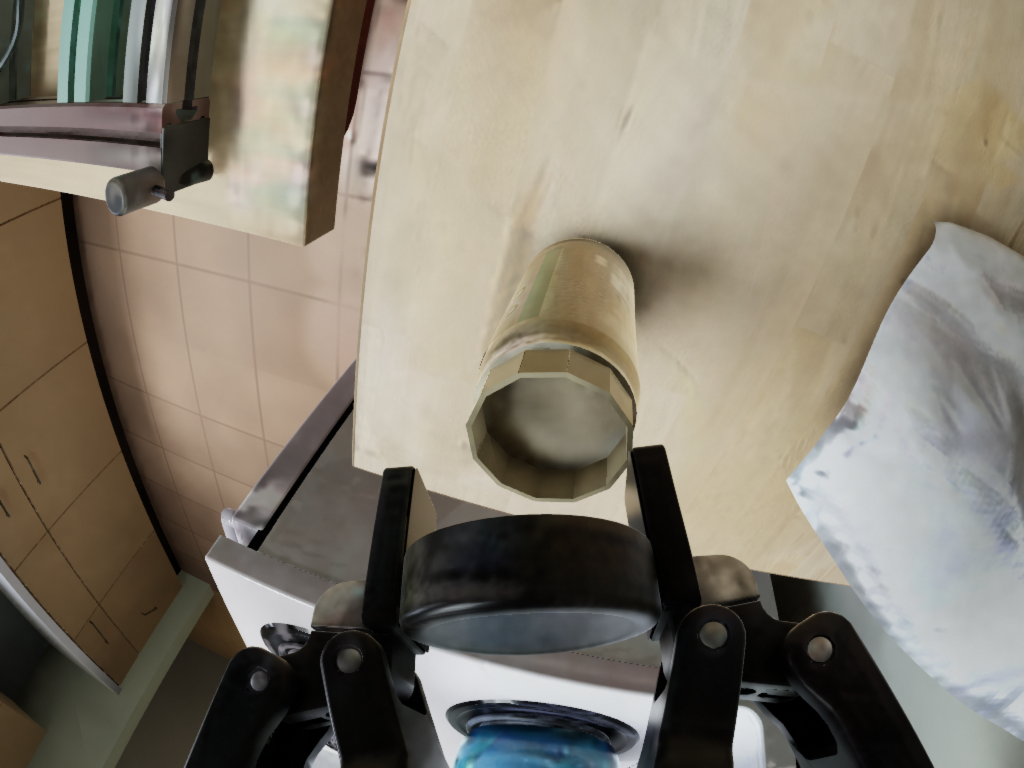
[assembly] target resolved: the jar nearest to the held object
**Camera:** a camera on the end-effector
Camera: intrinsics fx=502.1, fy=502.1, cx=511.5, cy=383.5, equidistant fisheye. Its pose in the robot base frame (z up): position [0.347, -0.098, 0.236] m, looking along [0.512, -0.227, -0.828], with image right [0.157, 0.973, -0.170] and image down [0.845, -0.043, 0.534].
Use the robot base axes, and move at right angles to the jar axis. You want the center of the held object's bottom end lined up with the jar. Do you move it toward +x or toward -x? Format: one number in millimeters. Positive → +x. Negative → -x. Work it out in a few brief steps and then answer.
Move to the right ≈ -0.3 mm, along [0.25, 0.97, 0.00]
Move away from the viewer ≈ -0.3 mm, along [0.97, -0.25, 0.00]
x: -0.3 × 0.25 + -0.3 × 0.97 = -0.4 mm
So: -0.4
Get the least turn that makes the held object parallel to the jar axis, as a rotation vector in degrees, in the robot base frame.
[8, -18, 0]
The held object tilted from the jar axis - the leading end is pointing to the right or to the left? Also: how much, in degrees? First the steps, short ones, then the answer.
Leading end at [528, 562]
10 mm back along its center line: [530, 610]
If it were straight, that would be at [520, 603]
The difference has a component of 11.4 px to the right
At about 5.36 px/mm, that's 11.4 / 5.36 = 2.1 mm
Its rear end leans asin(2.1 / 10) = 12° that way, so its leading end points to the left
So: 12 degrees left
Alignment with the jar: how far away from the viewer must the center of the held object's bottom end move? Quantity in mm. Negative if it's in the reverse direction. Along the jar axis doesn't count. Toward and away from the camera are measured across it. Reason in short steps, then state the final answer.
Leading end at [528, 562], jar at [548, 444]
Gap along the axis ≈ 37.1 mm
Pushed straight on, it lands at [549, 445]
Its miss has a component of 0.9 px away from the viewer
Scale that way ≈ 3.05 px/mm
Offset = 0.9 / 3.05 = 0.3 mm
So: -0.3
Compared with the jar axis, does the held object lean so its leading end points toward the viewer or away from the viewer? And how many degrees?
15 degrees toward
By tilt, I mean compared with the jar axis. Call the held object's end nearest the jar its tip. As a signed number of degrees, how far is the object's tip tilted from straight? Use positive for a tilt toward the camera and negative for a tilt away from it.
+15°
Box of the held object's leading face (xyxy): [404, 507, 650, 597]
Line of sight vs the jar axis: 40 degrees
